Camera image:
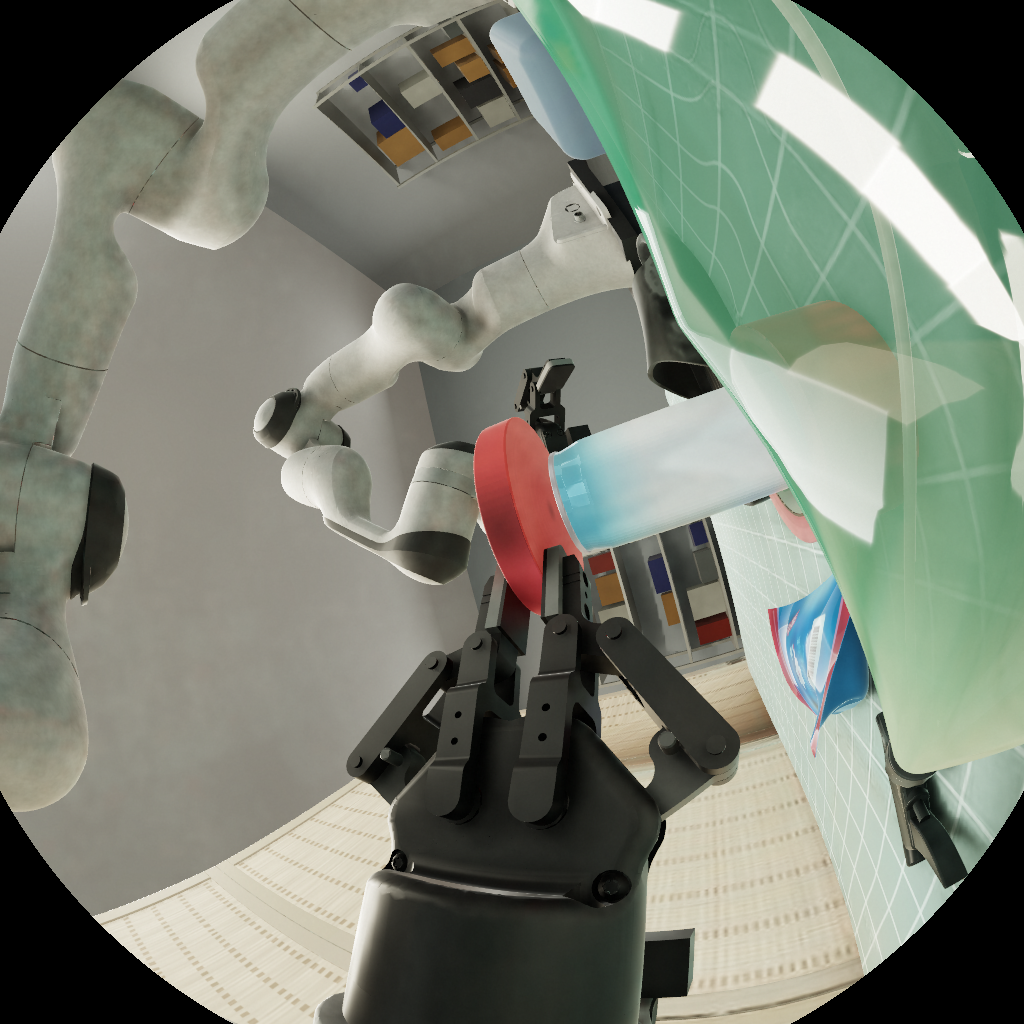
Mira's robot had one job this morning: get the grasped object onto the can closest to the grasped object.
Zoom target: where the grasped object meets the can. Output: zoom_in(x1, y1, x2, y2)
zoom_in(400, 330, 700, 630)
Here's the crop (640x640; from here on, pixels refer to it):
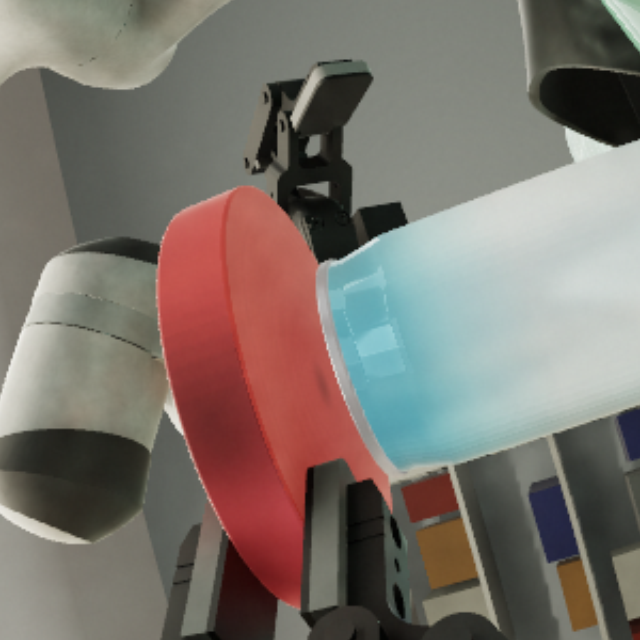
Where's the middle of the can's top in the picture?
(361, 368)
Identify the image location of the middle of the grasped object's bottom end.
(322, 385)
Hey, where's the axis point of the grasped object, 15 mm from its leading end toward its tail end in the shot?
(263, 404)
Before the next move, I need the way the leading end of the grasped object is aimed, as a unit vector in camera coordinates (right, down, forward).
[0.89, -0.30, -0.34]
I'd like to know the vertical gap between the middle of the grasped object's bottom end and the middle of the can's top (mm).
10.9 mm
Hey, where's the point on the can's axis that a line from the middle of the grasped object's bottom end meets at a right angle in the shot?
(316, 384)
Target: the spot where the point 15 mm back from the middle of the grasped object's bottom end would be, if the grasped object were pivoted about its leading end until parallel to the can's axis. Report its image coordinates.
(263, 405)
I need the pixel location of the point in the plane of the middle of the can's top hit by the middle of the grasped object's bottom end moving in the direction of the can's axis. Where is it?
(367, 370)
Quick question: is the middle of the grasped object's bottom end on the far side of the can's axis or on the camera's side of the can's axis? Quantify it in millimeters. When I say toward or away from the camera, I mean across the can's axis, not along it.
far side, 5.2 mm
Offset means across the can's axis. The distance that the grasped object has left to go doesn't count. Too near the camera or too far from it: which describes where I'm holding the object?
Too far from it.
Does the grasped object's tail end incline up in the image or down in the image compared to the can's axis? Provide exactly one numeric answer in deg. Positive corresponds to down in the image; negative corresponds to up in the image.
-1
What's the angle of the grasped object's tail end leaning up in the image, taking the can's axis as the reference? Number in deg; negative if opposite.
1
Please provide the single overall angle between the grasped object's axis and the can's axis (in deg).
1 degree
